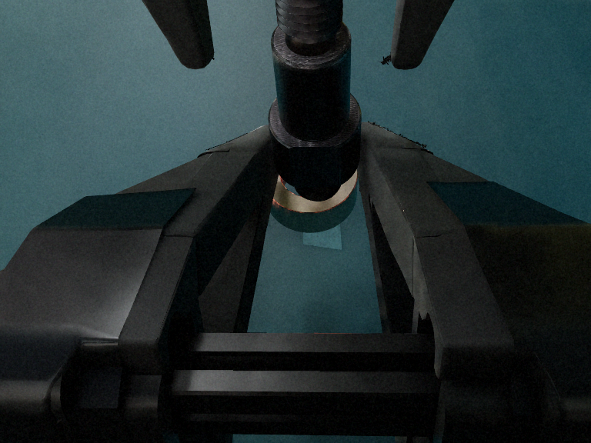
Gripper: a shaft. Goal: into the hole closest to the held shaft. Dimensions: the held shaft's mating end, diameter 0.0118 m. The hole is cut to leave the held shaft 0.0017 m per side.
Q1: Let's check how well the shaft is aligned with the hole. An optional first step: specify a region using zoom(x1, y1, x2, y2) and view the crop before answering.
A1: zoom(190, 40, 440, 290)
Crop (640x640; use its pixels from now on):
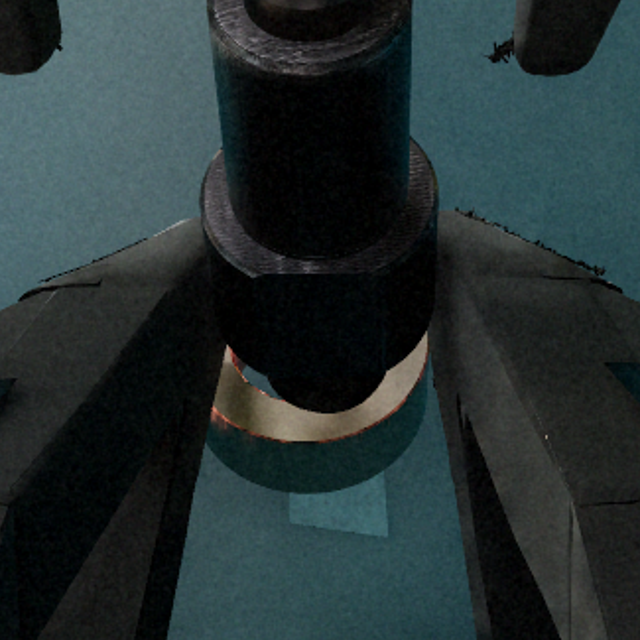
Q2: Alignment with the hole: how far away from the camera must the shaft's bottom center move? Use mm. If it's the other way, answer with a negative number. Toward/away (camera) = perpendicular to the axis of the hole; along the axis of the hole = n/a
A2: 7.4
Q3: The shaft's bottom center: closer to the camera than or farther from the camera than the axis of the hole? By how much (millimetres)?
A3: 7.4 mm closer
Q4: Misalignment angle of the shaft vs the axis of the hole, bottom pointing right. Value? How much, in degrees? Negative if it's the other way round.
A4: 0
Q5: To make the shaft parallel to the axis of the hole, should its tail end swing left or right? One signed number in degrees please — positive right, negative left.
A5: 0
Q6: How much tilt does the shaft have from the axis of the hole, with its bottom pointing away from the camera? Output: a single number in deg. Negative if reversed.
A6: 0
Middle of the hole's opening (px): (306, 338)
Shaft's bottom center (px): (324, 369)
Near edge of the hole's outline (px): (309, 402)
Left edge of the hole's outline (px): (230, 342)
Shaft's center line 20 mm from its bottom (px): (318, 240)
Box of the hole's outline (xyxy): [230, 277, 380, 402]
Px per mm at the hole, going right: 9.9
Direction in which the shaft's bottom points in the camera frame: [0.05, 0.51, 0.86]
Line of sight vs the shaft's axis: 34°
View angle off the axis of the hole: 35°
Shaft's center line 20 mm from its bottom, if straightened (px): (319, 241)
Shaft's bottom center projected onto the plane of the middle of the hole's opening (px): (326, 398)
